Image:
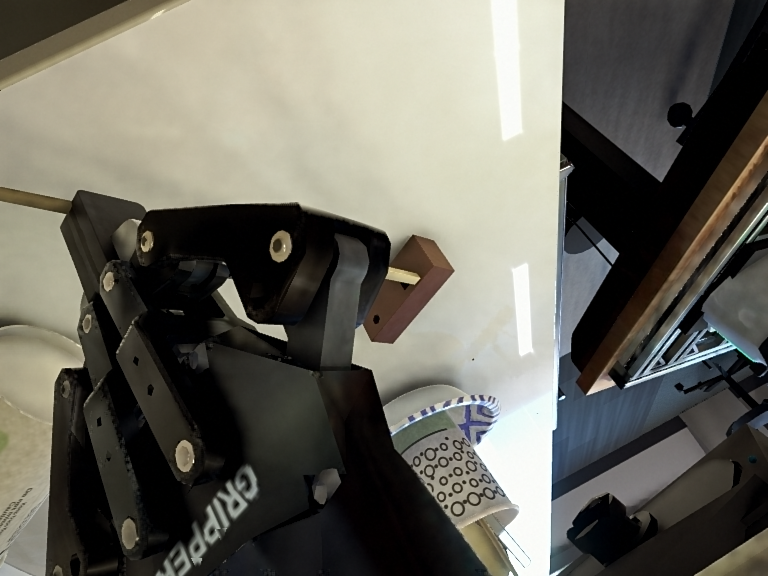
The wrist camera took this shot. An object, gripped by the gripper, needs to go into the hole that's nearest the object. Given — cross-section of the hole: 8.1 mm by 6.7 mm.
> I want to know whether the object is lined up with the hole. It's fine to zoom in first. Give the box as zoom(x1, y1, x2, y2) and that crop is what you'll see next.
zoom(360, 230, 460, 330)
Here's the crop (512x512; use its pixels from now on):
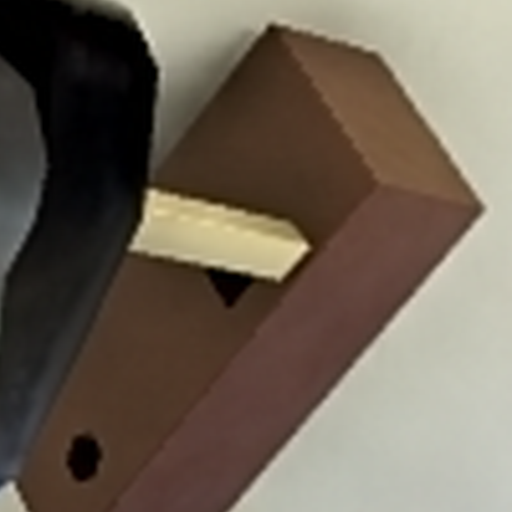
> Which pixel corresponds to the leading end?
(284, 250)
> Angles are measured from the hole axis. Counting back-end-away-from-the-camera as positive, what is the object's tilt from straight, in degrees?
-12 degrees
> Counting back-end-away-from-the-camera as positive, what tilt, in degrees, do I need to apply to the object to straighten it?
12 degrees
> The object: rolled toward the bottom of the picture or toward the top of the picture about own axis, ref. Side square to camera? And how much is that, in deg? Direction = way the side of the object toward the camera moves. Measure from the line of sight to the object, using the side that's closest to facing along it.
Can't tell exactly from this view: somewhere between 29° down and 66° down. I'd look again from closer, or from another side.
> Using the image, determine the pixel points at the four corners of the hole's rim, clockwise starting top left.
(243, 222), (268, 262), (228, 311), (204, 271)
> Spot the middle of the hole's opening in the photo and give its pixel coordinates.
(236, 267)
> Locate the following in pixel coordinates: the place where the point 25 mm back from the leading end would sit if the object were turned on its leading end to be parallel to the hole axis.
(121, 214)
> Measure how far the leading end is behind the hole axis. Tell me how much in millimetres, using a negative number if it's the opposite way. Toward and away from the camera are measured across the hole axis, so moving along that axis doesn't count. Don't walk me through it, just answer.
-9.0
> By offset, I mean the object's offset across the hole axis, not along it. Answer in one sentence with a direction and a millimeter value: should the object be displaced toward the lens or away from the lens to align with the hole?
It should be displaced 9.0 mm away from the lens.
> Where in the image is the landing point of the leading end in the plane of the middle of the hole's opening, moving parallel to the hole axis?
(294, 253)
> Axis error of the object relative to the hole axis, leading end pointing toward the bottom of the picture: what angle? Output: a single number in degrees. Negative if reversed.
0
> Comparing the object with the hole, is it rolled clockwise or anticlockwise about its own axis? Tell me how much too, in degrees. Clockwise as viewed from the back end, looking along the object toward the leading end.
Can't tell exactly from this view: somewhere between 6° clockwise and 31° anticlockwise. I'd look again from closer, or from another side.
